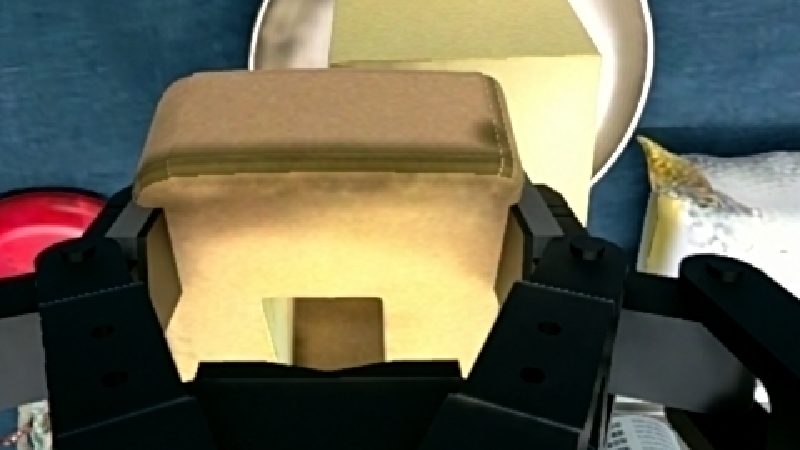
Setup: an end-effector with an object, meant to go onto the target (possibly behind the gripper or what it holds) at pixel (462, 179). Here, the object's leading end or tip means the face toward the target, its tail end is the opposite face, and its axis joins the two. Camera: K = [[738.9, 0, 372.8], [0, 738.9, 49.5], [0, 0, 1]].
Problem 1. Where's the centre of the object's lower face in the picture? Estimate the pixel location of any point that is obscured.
[334, 236]
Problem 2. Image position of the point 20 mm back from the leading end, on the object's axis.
[332, 308]
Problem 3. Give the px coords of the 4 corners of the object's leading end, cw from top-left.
[160, 63], [502, 64], [457, 355], [218, 358]
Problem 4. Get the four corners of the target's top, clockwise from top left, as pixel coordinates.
[328, 61], [611, 62], [577, 281], [331, 282]
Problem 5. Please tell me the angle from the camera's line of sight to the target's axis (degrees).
35
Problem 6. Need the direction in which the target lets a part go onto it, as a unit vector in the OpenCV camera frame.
[-0.02, -0.40, 0.92]
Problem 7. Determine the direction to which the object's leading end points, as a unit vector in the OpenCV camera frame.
[-0.02, -0.60, 0.80]
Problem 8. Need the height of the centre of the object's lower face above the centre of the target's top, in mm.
20
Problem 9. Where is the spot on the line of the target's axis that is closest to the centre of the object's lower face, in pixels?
[473, 226]
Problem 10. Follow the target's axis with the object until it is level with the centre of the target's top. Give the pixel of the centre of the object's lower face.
[336, 189]
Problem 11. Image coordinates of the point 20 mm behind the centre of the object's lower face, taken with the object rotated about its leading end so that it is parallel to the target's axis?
[332, 294]
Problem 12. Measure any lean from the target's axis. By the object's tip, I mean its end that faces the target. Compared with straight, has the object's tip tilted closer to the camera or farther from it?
Closer to the camera.
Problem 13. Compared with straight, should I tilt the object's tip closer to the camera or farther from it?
Farther from the camera.
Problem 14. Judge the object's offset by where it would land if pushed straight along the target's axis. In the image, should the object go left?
No
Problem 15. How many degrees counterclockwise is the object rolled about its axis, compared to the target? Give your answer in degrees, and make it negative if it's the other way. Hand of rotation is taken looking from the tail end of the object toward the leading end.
0
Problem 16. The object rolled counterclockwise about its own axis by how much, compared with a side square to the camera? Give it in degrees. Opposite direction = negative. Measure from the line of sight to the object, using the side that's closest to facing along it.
2
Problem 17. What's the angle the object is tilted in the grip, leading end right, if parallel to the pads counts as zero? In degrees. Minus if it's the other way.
0
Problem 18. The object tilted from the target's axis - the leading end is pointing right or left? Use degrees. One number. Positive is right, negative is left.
1
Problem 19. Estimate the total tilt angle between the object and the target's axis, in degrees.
13
